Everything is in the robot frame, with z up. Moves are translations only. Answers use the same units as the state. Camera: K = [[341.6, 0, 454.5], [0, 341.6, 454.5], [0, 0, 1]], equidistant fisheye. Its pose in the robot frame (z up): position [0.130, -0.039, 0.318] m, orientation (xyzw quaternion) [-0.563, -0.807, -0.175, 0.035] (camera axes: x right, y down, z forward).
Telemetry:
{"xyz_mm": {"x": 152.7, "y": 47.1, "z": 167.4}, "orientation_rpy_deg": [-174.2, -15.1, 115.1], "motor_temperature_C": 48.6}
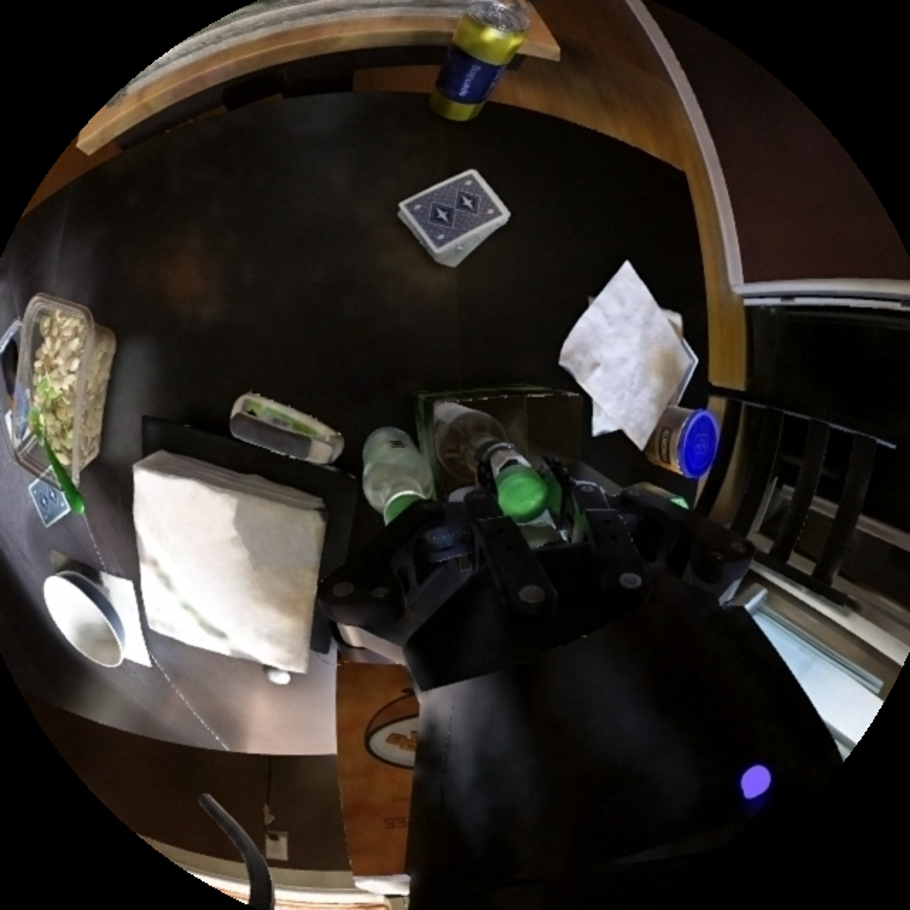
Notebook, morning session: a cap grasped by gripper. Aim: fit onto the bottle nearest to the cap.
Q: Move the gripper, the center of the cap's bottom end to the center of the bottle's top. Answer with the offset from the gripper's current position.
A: {"x": -5.7, "y": -1.9, "z": -5.6}
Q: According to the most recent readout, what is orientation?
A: [-174.2, -15.1, 115.1]
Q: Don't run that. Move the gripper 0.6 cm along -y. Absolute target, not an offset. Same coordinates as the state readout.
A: {"x": 152.7, "y": 41.1, "z": 167.4}
